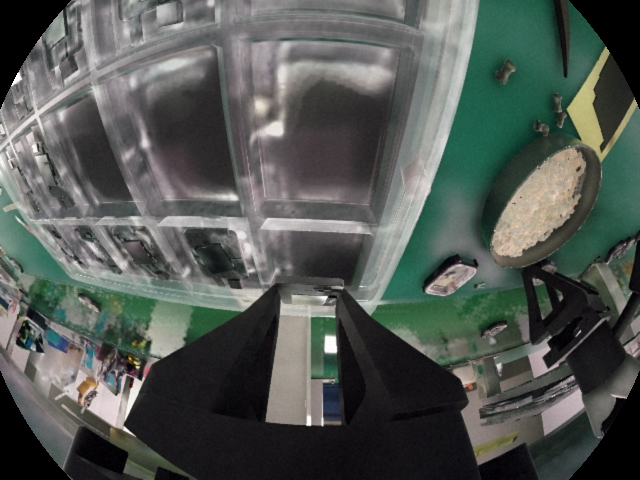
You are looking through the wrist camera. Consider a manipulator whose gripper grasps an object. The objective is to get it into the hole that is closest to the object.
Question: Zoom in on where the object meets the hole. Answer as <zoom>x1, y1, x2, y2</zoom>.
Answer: <zoom>200, 190, 400, 390</zoom>
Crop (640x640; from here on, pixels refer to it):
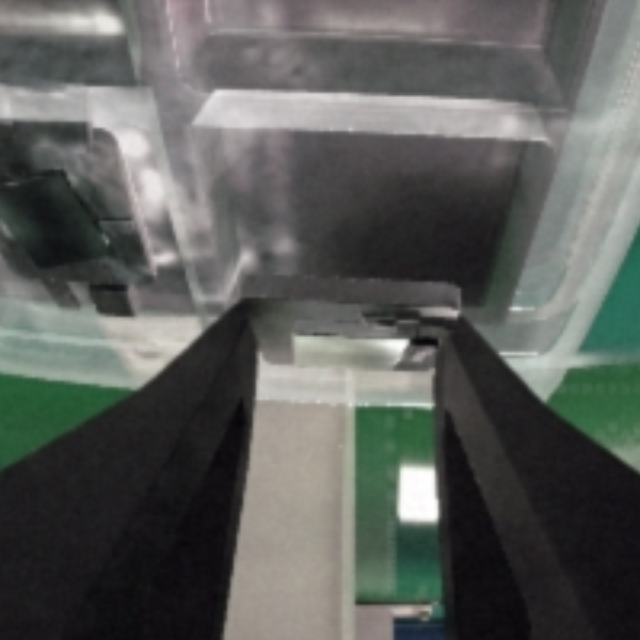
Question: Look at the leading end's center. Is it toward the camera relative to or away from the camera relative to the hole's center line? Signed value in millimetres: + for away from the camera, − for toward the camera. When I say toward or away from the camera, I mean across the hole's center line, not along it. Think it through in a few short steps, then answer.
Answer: Leading end at (349, 320), hole at (367, 282)
Gap along the axis ≈ 5.7 mm
Pushed straight in, it lands at (350, 288)
Its miss has a component of 6.6 px away from the camera
Scale that way ≈ 3.59 px/mm
Offset = 6.6 / 3.59 = 1.8 mm
Answer: 1.8
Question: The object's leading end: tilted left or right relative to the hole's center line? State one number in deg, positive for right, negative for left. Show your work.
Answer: Leading end at (349, 320)
10 mm back along its center line: (346, 384)
If it were straight, that would be at (346, 379)
The difference has a component of 0.9 px left
At about 6.9 px/mm, that's 0.9 / 6.9 = 0.1 mm
Its back end leans asin(0.1 / 10) = 1° that way, so its leading end points right
Answer: 1
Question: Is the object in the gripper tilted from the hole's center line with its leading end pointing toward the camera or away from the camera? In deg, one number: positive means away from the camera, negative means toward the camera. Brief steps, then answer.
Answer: Leading end at (349, 320)
10 mm back along its center line: (346, 384)
If it were straight, that would be at (346, 379)
The difference has a component of 7.6 px away from the camera
At about 3.03 px/mm, that's 7.6 / 3.03 = 2.5 mm
Its back end leans asin(2.5 / 10) = 14° that way, so its leading end points toward the camera
Answer: -14
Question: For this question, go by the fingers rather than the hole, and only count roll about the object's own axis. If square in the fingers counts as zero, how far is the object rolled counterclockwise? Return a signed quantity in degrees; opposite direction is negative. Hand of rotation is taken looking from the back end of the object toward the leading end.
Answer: 1
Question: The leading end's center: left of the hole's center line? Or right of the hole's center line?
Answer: left
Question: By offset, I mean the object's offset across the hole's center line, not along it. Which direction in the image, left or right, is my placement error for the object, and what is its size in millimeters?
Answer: Left, 2.6 mm
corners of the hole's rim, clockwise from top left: (193, 127), (558, 143), (480, 379), (241, 370)
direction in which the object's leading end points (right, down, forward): [0.03, -0.88, 0.48]
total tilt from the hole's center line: 14°
